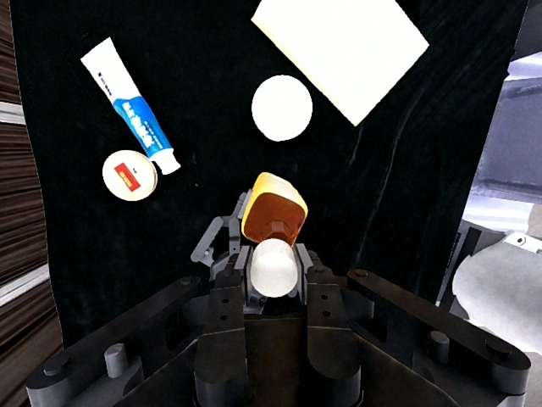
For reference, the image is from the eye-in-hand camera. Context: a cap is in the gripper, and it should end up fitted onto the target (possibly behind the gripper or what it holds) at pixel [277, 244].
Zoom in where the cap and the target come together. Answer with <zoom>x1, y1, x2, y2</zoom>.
<zoom>220, 210, 320, 310</zoom>
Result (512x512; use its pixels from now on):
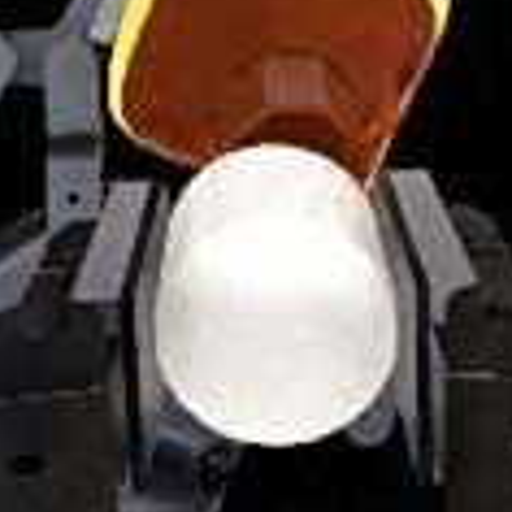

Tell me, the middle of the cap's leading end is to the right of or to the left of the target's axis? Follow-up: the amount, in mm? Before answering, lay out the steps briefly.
Leading end at [272, 246], target at [294, 173]
Gap along the axis ≈ 14.8 mm
Pushed straight on, it lands at [269, 199]
Its miss has a component of 27.3 px to the left
Scale that way ≈ 6.69 px/mm
Offset = 27.3 / 6.69 = 4.1 mm
=> 4.1 mm left

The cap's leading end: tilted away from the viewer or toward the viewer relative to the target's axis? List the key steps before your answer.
Leading end at [272, 246]
20 mm back along its center line: [276, 314]
If it were straight, that would be at [278, 325]
The difference has a component of 10.8 px toward the viewer
At about 7.44 px/mm, that's 10.8 / 7.44 = 1.5 mm
Its tail end leans asin(1.5 / 20) = 4° that way, so its leading end points away from the viewer
=> away

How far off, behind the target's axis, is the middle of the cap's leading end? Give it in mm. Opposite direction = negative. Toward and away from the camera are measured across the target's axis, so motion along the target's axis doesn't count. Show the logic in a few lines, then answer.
Leading end at [272, 246], target at [294, 173]
Gap along the axis ≈ 14.8 mm
Pushed straight on, it lands at [269, 199]
Its miss has a component of 23.5 px away from the viewer
Scale that way ≈ 6.18 px/mm
Offset = 23.5 / 6.18 = 3.8 mm
=> +3.8
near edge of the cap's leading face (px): [262, 145]
